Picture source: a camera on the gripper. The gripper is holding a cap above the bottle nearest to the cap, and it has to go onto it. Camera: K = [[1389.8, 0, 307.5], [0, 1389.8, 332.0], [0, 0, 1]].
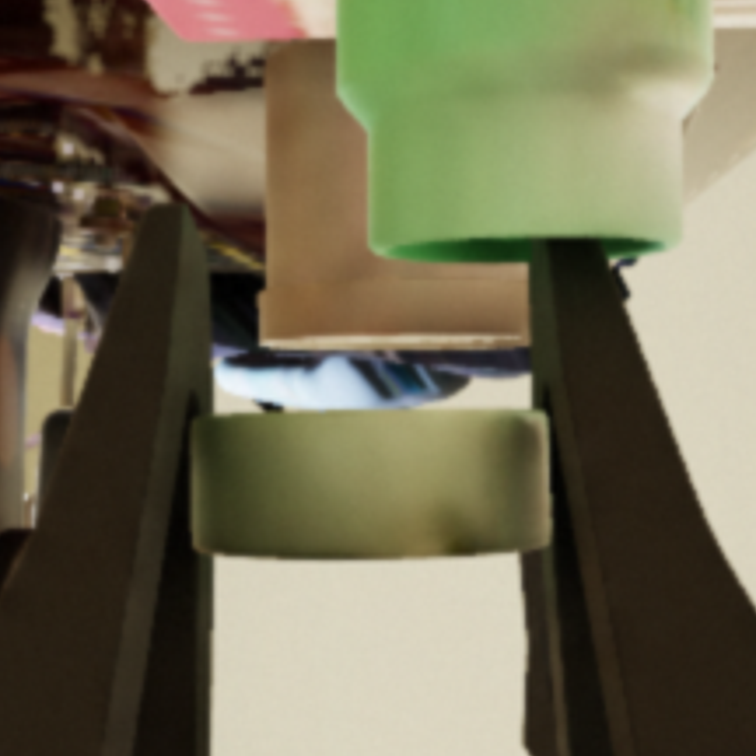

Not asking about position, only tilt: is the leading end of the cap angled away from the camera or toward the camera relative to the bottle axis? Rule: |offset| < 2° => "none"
Away

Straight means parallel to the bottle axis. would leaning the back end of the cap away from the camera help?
yes

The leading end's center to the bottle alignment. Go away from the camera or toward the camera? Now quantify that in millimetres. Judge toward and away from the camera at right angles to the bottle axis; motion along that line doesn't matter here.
Unclear from this view: somewhere between 7 mm toward and 4 mm away. A closer look or another angle would help.

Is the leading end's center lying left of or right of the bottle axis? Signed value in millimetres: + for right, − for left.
-13

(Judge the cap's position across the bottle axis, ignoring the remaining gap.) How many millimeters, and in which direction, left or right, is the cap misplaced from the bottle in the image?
13 mm, left

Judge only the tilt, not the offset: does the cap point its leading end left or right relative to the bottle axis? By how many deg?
Left, 1°

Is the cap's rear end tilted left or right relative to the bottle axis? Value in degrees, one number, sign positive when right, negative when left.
1

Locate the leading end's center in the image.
(368, 413)

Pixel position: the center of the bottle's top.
(523, 251)

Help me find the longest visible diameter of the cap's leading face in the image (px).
356 px

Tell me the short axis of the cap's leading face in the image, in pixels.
9 px

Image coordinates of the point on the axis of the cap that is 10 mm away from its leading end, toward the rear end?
(370, 534)

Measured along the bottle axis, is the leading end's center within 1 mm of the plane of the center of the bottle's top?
No

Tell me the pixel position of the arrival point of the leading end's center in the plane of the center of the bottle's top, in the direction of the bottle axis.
(367, 256)
